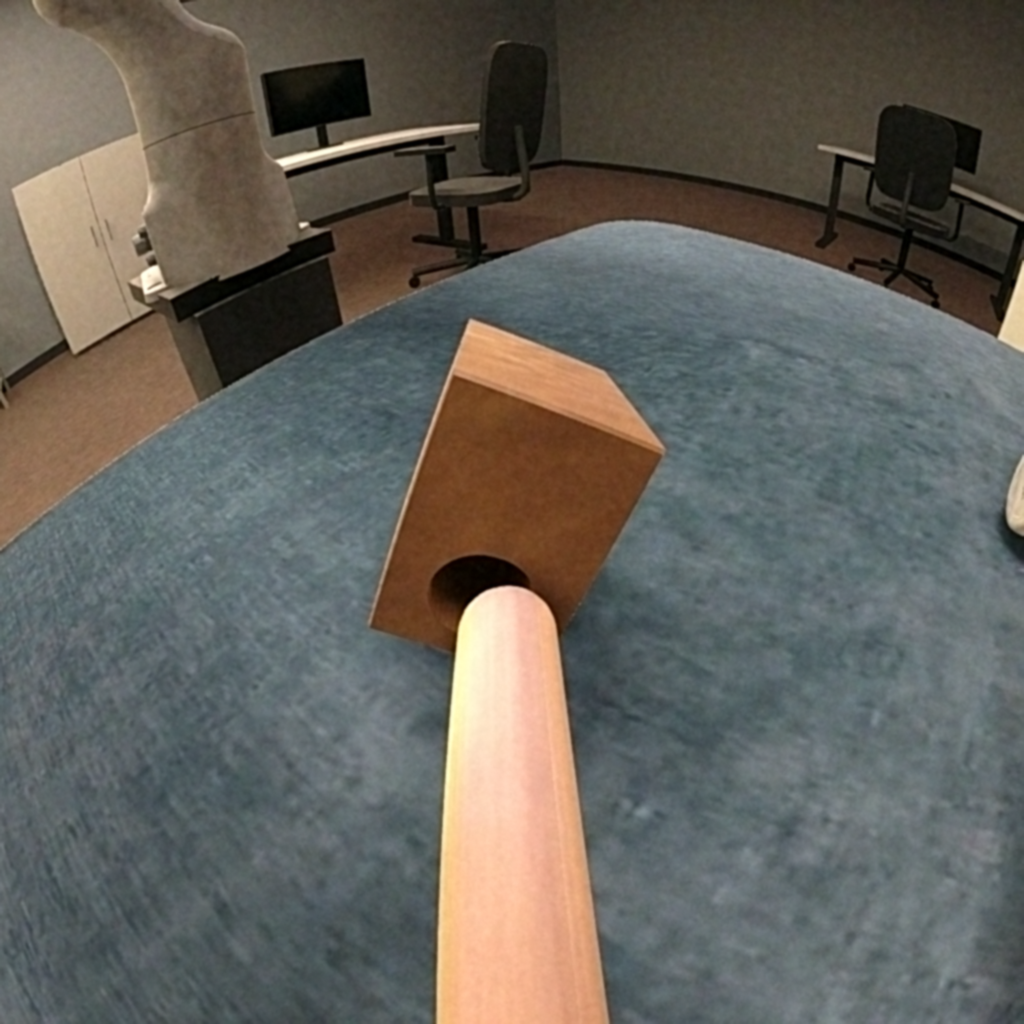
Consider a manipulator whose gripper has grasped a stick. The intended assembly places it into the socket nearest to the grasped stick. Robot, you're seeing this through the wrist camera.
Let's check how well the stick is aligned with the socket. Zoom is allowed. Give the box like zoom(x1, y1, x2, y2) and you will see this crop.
zoom(260, 400, 730, 870)
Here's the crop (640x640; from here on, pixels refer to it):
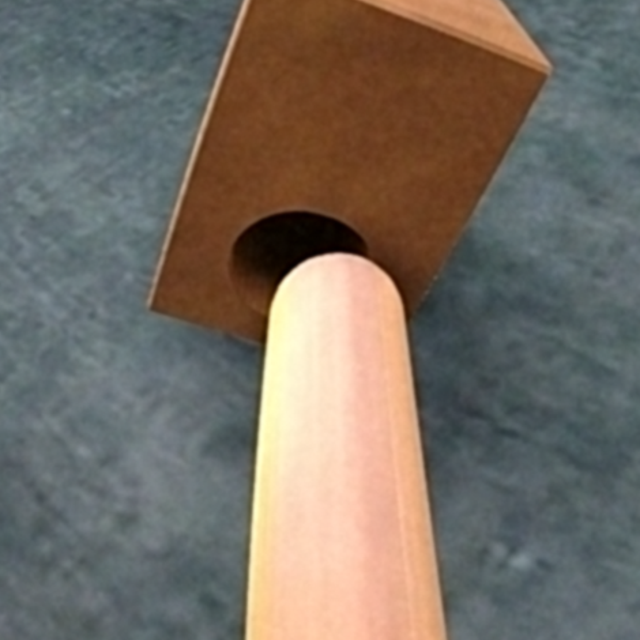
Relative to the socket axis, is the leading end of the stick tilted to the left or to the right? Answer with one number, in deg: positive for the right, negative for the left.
-1
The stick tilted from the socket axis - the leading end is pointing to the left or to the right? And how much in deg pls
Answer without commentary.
1° left
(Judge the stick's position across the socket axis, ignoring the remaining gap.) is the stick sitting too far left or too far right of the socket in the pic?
too far right
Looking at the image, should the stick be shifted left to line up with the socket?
Yes
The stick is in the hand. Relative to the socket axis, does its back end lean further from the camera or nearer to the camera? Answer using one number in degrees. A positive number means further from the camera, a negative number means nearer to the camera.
-1
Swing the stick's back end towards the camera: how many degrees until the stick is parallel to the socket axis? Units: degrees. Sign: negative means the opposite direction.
-1
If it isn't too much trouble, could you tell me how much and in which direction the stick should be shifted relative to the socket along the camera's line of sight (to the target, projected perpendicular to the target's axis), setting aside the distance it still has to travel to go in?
2 mm toward the camera
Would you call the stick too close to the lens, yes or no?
No
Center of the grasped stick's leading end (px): [336, 290]
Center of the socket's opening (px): [300, 270]
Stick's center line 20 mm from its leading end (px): [343, 415]
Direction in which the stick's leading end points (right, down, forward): [-0.04, -0.46, 0.89]
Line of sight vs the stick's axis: 39°
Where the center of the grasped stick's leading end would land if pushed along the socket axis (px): [335, 282]
